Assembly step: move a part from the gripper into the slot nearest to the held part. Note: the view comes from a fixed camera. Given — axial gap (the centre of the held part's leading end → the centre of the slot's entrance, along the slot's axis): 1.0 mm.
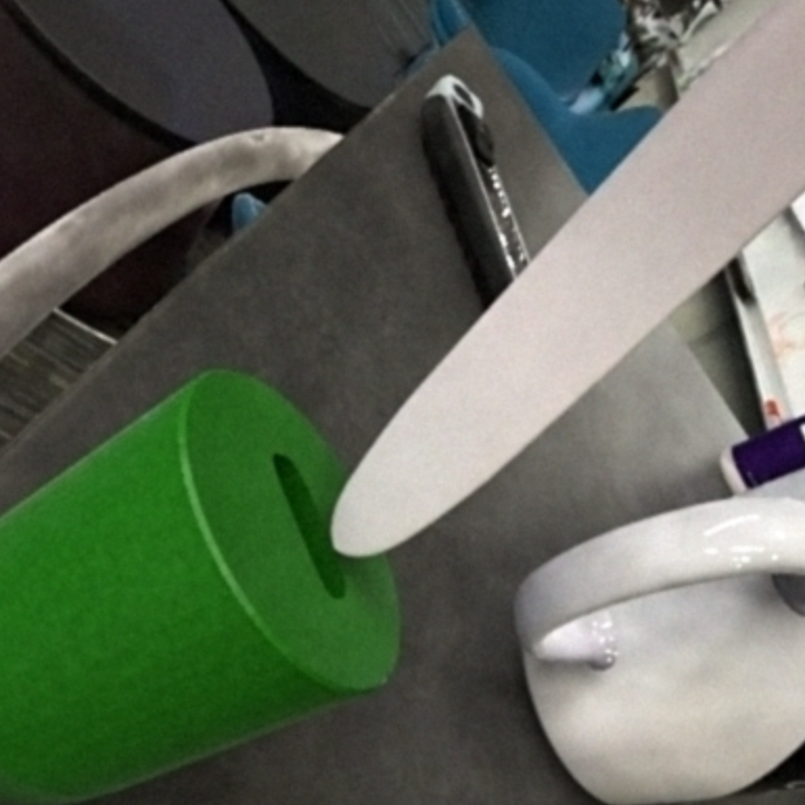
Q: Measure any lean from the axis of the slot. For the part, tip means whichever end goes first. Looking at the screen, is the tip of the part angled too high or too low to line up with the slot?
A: Too low

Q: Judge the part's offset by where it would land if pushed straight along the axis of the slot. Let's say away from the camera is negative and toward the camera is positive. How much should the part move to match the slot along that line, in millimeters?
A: +2 mm

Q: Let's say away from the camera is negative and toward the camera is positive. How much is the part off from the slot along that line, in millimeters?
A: -2 mm
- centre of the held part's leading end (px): x=338, y=548
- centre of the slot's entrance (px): x=311, y=525
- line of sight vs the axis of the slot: 66°
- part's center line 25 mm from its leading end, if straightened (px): x=515, y=458
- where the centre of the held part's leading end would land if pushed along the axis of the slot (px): x=332, y=551
